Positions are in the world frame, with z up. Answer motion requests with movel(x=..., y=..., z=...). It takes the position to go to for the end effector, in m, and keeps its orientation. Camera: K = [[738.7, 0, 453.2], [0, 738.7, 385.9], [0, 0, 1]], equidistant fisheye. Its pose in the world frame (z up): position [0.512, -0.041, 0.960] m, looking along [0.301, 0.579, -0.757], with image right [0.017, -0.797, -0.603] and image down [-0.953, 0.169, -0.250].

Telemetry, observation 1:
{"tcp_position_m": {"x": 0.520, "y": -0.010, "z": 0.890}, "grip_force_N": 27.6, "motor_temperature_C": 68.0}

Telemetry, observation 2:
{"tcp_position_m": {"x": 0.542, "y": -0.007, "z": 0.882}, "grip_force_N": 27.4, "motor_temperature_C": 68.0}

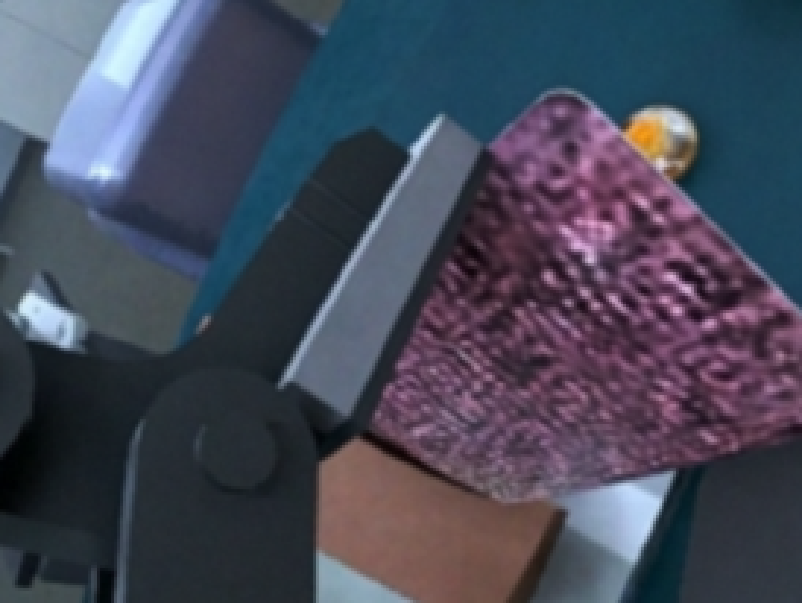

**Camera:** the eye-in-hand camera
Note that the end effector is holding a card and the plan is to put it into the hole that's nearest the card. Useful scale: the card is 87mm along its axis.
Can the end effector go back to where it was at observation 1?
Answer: movel(x=0.520, y=-0.010, z=0.890)
